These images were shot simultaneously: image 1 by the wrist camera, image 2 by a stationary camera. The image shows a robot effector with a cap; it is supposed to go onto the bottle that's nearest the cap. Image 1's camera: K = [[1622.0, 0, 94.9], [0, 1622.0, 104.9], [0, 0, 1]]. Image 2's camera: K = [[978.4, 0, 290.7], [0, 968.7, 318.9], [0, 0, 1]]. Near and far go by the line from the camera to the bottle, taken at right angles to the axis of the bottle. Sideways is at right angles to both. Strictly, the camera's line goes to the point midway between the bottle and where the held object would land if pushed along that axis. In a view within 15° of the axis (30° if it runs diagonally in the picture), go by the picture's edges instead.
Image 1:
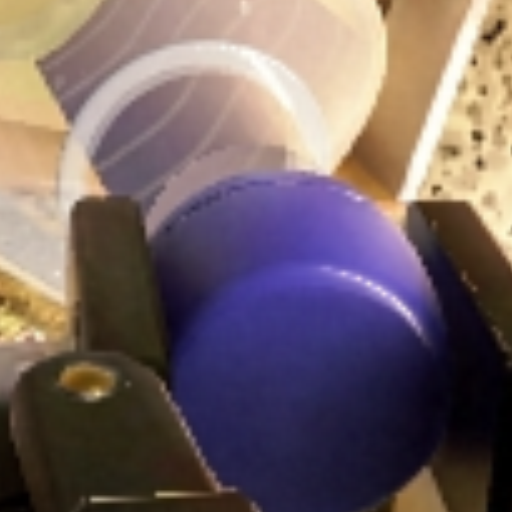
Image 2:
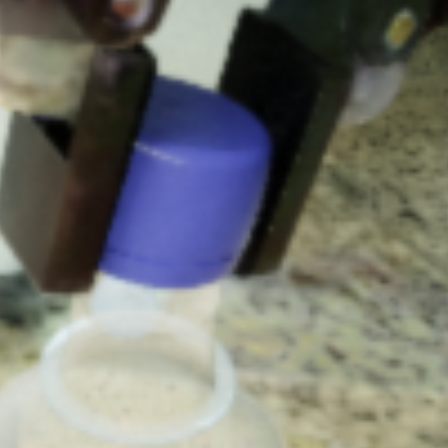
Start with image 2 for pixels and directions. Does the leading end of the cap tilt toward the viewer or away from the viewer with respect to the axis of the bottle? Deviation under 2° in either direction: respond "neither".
Toward

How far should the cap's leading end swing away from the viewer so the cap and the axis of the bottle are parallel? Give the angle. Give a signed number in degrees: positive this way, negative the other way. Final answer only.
6.3

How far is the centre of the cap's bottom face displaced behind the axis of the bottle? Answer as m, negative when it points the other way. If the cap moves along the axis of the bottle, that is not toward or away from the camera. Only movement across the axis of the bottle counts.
0.0012

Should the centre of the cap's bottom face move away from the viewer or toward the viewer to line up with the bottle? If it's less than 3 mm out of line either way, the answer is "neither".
neither

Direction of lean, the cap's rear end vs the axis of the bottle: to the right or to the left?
Right

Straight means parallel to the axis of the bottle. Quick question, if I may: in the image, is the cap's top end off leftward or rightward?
It is off 8.1° rightward.

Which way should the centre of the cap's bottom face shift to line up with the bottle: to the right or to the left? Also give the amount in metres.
Right, 0.0013 m

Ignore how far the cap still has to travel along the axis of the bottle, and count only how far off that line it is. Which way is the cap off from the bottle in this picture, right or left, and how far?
Left, 1.3 mm

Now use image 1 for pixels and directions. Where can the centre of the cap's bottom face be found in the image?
(270, 292)

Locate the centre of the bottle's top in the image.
(242, 242)

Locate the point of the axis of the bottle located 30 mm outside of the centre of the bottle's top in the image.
(341, 385)

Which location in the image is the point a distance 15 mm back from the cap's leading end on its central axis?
(292, 368)

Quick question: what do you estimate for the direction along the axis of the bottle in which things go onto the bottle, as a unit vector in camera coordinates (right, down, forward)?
[-0.22, -0.36, 0.91]

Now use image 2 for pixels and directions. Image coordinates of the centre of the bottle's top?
(147, 287)

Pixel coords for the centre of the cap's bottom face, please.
(144, 238)

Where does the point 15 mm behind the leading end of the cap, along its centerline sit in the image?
(167, 152)

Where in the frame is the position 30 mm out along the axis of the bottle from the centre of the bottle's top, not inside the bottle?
(165, 119)

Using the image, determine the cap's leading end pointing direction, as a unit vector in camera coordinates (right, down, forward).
[-0.30, 0.81, 0.51]

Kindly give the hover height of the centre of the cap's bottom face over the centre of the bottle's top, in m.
0.0084 m

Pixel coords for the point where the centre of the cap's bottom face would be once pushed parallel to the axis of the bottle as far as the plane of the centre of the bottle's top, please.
(140, 281)

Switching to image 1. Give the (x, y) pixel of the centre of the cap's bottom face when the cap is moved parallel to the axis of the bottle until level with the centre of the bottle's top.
(245, 256)
